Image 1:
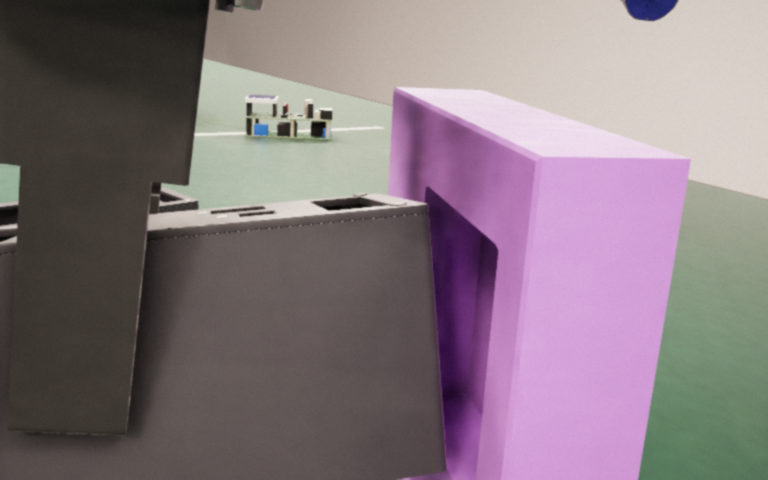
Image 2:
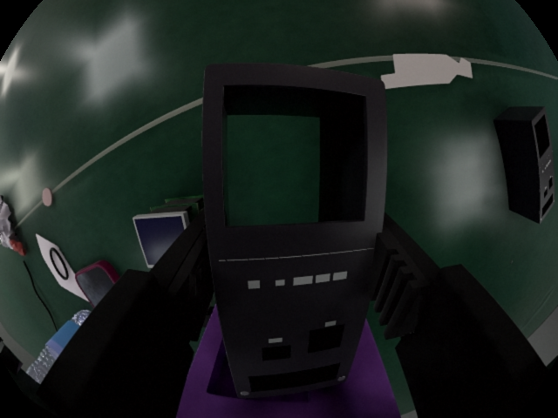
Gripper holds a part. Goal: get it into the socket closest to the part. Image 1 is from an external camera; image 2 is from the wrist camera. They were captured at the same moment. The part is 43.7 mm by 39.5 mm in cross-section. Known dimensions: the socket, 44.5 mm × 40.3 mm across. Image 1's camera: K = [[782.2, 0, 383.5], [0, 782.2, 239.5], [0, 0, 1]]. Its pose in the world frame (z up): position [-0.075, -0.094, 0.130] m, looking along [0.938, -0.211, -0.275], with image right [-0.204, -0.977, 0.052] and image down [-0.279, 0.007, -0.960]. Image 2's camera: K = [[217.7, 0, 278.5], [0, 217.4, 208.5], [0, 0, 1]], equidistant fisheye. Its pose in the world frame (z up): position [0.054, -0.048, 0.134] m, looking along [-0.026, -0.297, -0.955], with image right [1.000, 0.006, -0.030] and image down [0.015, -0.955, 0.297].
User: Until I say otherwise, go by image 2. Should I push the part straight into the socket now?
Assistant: Not yet. Swing the part's back end 5° towards the camera, pivoting on its leading end. Turn it 11° clockwise, as seen from its back end. Shift the part 9.2 mm left and 0.8 mm away from the camera. Then guide it straight in.
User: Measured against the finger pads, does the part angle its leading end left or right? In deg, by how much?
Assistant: 0°
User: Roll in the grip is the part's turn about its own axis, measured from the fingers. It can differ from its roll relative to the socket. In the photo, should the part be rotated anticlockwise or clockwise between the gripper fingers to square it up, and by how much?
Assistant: It should be rotated 10° clockwise between the fingers.
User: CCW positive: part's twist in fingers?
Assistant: +10°
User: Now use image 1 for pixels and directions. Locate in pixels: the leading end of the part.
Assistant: (411, 315)
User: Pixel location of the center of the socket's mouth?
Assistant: (446, 335)
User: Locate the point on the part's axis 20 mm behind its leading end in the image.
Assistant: (302, 329)
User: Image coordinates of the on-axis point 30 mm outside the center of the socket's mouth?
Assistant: (272, 341)
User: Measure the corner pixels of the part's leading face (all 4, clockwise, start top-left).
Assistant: (380, 193), (431, 203), (450, 470), (396, 398)
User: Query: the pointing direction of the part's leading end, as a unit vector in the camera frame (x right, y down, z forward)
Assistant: [0.98, -0.10, 0.20]
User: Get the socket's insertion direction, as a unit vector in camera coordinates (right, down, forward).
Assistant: [0.98, -0.01, 0.21]
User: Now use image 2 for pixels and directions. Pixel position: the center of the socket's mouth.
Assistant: (262, 356)
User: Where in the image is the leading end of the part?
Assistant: (283, 352)
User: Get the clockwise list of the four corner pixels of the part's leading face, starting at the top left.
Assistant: (236, 324), (314, 316), (345, 382), (238, 399)
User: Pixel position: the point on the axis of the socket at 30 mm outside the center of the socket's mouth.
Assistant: (259, 310)
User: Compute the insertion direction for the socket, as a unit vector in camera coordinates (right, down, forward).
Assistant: [-0.01, 0.95, 0.30]
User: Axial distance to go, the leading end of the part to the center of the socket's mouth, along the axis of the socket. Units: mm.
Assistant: 4.1 mm
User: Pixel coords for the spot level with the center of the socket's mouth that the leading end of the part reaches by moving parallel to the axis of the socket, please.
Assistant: (283, 357)
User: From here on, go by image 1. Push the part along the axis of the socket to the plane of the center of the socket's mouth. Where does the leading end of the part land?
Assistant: (432, 315)
